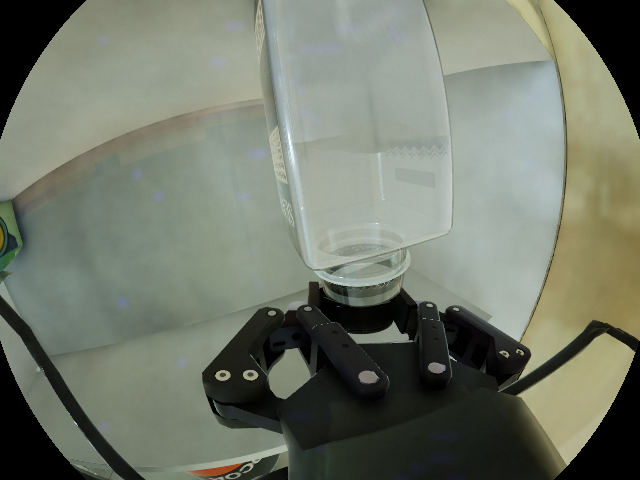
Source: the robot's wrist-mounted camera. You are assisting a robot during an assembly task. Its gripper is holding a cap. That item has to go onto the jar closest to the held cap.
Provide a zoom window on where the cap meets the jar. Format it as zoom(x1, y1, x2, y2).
zoom(260, 200, 430, 370)
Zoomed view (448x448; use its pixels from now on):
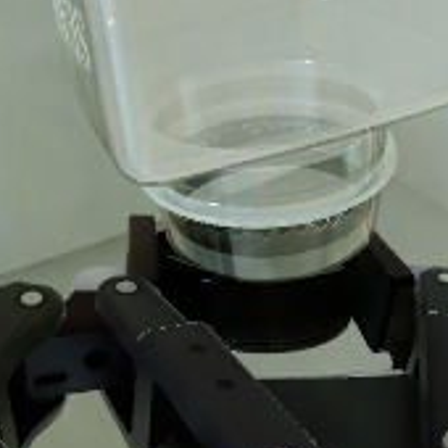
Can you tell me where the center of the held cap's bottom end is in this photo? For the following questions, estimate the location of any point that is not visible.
(255, 243)
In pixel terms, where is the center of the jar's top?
(271, 215)
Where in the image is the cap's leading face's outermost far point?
(250, 218)
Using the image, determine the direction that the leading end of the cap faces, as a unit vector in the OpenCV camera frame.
[0.05, -1.00, -0.06]
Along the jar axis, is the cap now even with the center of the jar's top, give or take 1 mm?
no
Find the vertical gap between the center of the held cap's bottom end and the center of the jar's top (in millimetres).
17.8
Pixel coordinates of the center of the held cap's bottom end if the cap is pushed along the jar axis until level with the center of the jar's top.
(251, 185)
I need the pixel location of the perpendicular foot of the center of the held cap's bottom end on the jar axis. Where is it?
(274, 275)
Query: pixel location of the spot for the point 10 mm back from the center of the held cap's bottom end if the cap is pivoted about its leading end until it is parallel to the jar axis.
(258, 273)
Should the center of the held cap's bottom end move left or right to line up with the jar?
right
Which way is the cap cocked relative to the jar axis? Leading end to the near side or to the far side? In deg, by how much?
20° to the far side
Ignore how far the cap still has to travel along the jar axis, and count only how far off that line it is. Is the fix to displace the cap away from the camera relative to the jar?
No
